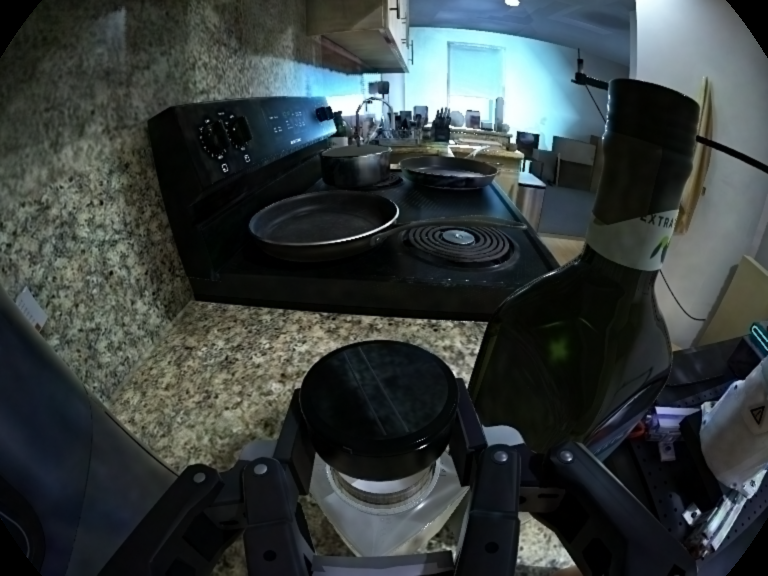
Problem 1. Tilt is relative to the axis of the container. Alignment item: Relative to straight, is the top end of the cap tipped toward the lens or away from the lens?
The top end is tipped 8° away from the lens.

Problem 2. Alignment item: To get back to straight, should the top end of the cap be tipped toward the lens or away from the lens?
The top end should be tipped 8° toward the lens.

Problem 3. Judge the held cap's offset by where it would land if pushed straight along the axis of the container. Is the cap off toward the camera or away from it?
toward

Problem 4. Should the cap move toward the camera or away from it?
away

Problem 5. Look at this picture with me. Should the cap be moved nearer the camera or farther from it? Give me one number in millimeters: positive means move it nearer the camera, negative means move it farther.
-0.9 mm
